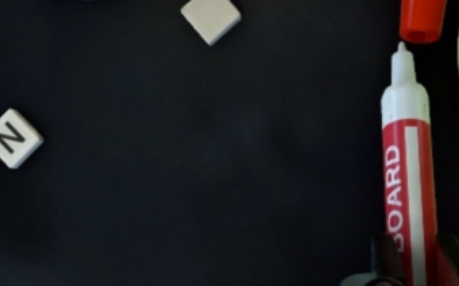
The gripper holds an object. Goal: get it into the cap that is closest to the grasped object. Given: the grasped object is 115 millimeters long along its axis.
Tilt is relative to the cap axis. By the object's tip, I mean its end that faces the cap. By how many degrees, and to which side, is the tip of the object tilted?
9° to the left
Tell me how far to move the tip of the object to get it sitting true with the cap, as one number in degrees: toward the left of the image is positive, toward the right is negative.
-9°
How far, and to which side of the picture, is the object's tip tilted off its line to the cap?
9° to the left
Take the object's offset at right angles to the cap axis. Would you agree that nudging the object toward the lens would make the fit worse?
Yes
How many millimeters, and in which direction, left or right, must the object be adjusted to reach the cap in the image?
7 mm, right
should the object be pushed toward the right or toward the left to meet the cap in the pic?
toward the right
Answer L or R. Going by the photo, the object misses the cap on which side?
L
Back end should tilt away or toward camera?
away
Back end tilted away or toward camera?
toward
